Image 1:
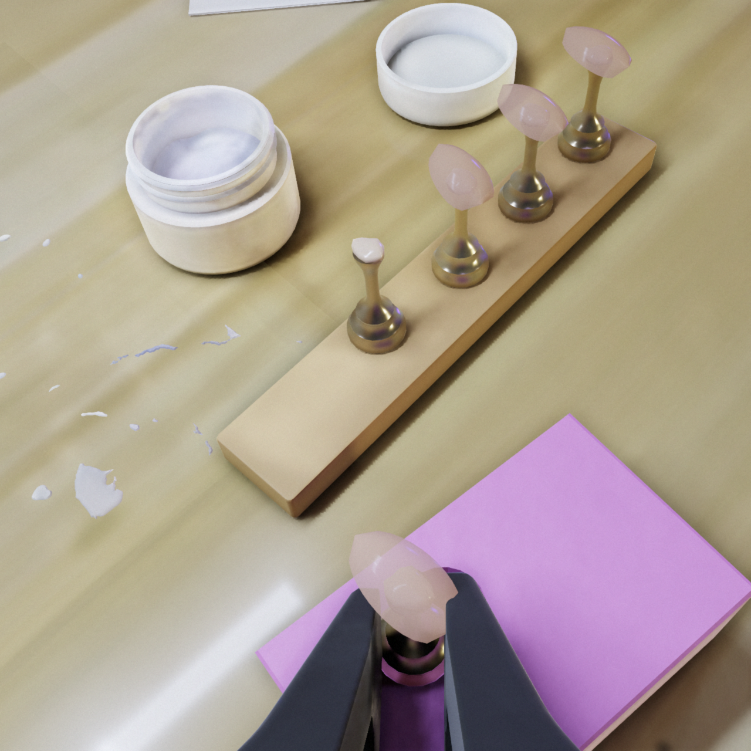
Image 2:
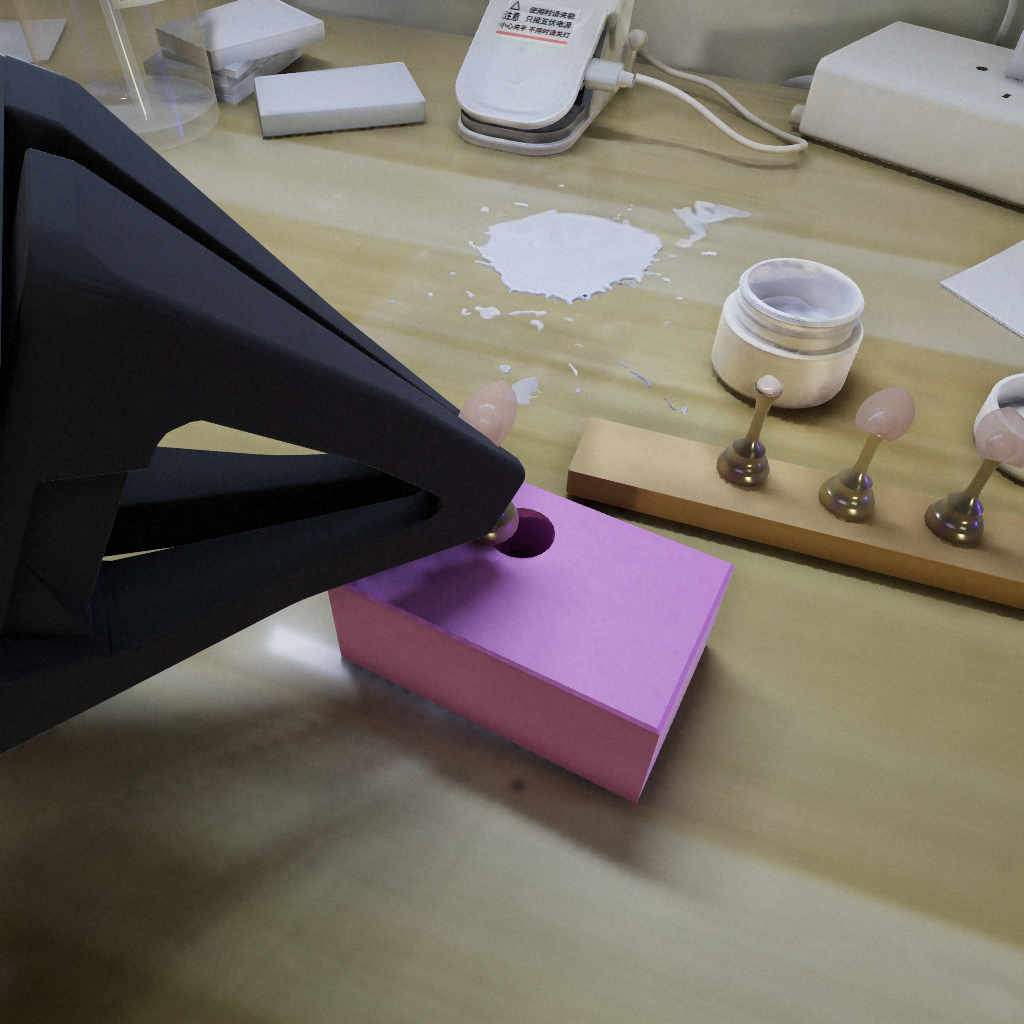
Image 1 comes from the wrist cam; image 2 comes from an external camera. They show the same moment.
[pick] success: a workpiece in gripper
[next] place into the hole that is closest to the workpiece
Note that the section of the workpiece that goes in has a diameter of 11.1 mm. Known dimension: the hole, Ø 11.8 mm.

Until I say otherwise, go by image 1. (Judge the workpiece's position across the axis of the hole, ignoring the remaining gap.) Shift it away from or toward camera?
Away
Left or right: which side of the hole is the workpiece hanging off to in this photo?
left
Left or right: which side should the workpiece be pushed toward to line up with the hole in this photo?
right
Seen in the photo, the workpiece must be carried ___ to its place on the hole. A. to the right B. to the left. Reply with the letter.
A
